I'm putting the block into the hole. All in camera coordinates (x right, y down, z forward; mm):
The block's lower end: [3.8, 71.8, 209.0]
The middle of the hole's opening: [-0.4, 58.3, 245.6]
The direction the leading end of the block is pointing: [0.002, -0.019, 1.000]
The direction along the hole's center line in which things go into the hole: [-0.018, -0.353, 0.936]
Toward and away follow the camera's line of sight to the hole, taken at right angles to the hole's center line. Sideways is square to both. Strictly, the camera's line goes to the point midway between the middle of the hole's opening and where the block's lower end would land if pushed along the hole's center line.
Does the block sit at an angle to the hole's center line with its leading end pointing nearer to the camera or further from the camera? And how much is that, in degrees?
20 deg further

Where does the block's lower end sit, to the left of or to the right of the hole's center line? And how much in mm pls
3.5 mm right

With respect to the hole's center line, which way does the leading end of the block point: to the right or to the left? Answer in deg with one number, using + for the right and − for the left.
0
